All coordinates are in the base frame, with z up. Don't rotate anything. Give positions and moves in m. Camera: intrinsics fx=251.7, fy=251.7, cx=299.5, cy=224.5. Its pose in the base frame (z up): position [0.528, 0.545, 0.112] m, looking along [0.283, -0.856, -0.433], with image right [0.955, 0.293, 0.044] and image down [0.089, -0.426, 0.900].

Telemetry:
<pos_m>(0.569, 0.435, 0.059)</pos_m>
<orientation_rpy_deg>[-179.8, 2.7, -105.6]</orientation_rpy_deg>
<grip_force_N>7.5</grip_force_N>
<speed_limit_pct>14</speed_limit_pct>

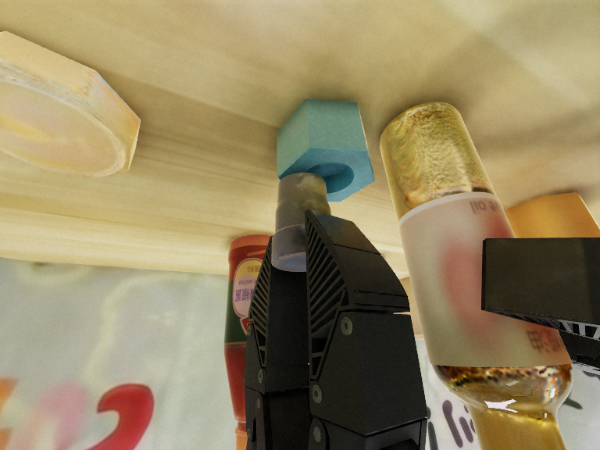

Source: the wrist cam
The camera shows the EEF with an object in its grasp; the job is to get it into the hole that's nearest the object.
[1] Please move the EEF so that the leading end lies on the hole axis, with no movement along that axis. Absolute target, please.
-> (0.581, 0.444, 0.059)
